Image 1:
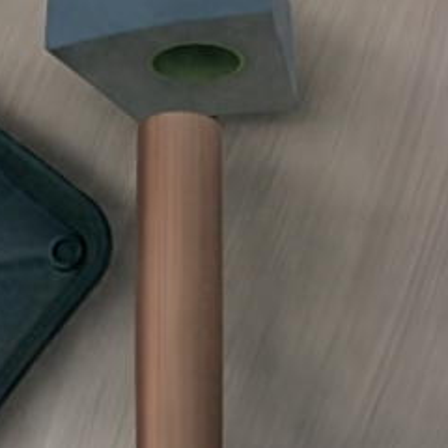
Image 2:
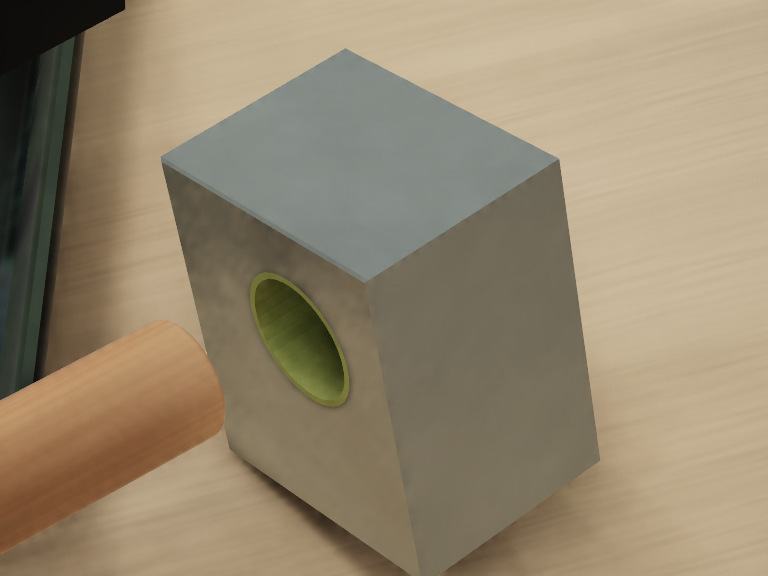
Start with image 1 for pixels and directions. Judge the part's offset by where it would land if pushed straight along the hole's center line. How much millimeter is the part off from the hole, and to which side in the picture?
5.0 mm to the left
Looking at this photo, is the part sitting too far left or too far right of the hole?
It's sitting too far left.
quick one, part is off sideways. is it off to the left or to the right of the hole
to the left
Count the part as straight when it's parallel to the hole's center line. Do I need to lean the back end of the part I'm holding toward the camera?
No.
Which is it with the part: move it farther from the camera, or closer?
Move it farther from the camera, 1.9 mm.
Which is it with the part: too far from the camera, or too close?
Too close to the camera, 1.9 mm.
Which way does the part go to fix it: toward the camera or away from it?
Away from the camera, 1.9 mm.
